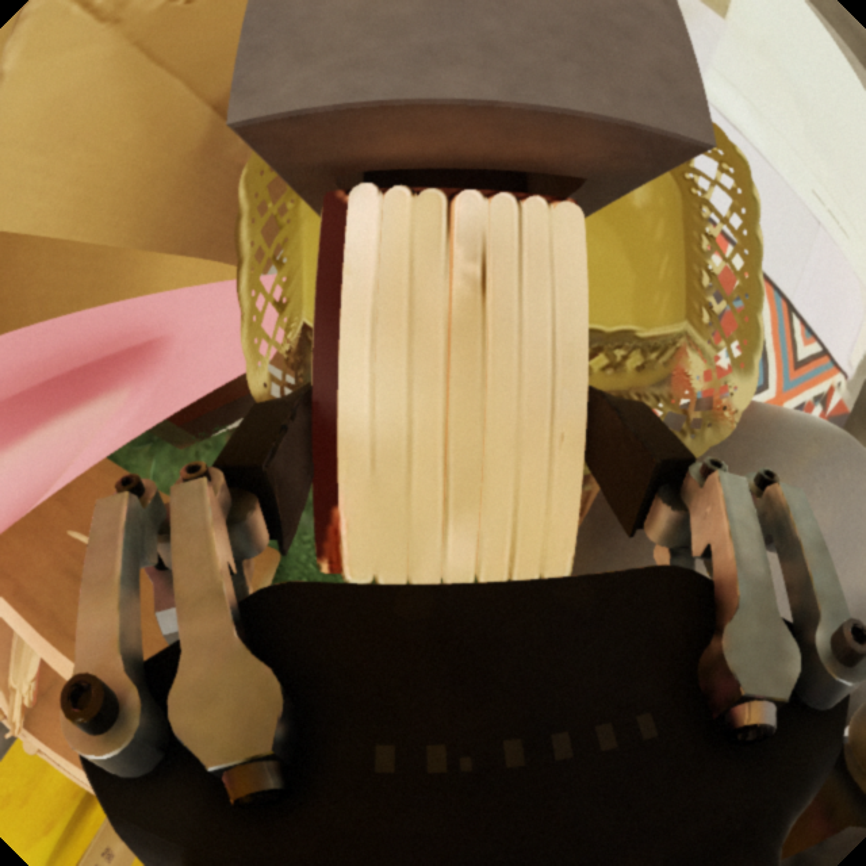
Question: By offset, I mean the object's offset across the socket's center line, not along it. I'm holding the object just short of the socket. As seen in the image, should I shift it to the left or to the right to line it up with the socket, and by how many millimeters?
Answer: To the right, 3.5 mm
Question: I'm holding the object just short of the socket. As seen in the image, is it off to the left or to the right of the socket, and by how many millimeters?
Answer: To the left, 3.5 mm
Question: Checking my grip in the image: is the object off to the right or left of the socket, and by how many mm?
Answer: Left, 3.5 mm
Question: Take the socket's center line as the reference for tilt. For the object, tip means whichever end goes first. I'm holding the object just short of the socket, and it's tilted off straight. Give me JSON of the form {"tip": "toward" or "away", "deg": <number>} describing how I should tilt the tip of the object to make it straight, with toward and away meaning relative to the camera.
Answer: {"tip": "toward", "deg": 9}
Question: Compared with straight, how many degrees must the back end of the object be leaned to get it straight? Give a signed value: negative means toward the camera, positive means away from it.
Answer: +9°
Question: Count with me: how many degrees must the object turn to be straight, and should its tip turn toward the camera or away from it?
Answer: 9 degrees, toward the camera.
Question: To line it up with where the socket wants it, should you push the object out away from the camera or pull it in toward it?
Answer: Push out
